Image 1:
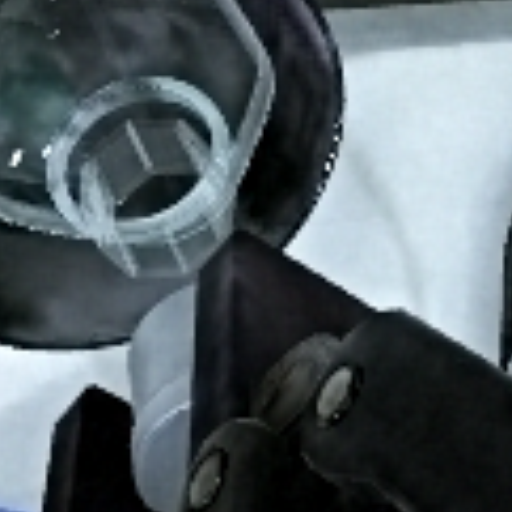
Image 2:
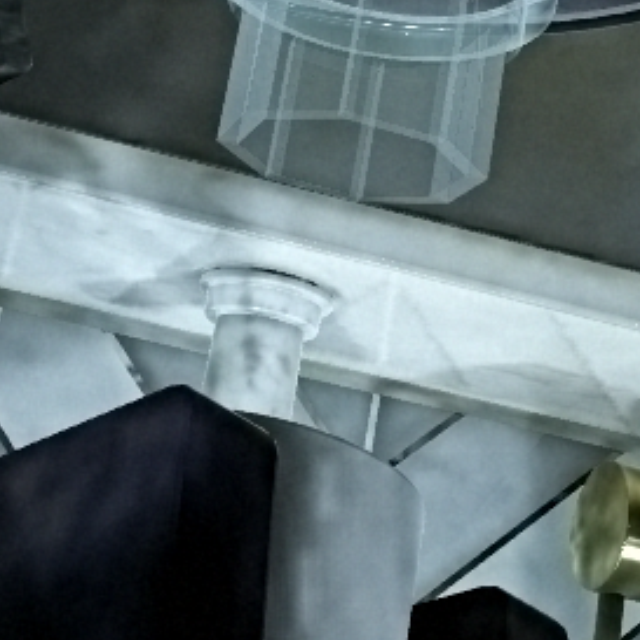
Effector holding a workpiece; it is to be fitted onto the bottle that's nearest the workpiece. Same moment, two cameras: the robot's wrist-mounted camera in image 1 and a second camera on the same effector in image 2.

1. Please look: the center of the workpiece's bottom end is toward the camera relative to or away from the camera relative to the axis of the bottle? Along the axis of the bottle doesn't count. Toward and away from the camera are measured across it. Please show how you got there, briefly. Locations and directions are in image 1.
Image 1: leading end at [227, 353], bottle at [168, 222]
Image 2: leading end at [241, 484], bottle at [350, 160]
Let g be the gap along the axis, d the offset away from image 1's camera, and s the offset to the right in image 1
s ≈ -0.4 mm
In image 1 it looks 16.5 mm out along the axis: 0.63 g + 0.78 d = 16.5
In image 2 it looks 21.0 mm out along the axis: 0.94 g + 0.06 d + 0.32 s = 21.0
Solving: g = 22.3 mm, d = 3.2 mm
Answer: away

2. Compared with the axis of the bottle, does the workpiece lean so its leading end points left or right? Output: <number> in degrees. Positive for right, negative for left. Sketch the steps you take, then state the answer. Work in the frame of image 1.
Leading end at [227, 353]
10 mm back along its center line: [236, 414]
If it were straight, that would be at [254, 409]
The difference has a component of 18.3 px left
At about 9.02 px/mm, that's 18.3 / 9.02 = 2.0 mm
Its rear end leans asin(2.0 / 10) = 12° that way, so its leading end points right
Answer: 12

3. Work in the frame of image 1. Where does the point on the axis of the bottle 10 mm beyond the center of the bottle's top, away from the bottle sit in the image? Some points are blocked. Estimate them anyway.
[191, 270]

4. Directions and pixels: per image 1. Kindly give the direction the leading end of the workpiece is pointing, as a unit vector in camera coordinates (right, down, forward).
[-0.12, -0.61, 0.78]

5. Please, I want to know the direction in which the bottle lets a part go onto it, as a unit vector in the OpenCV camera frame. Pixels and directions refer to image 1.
[-0.32, -0.57, 0.76]

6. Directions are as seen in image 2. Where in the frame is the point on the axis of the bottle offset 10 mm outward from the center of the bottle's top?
[326, 304]

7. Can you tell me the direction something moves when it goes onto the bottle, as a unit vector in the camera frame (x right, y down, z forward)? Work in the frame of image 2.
[0.17, -0.91, 0.38]

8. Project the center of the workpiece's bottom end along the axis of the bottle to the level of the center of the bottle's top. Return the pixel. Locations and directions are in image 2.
[301, 153]

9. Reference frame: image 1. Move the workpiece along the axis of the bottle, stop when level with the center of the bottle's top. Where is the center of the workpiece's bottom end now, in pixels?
[175, 242]
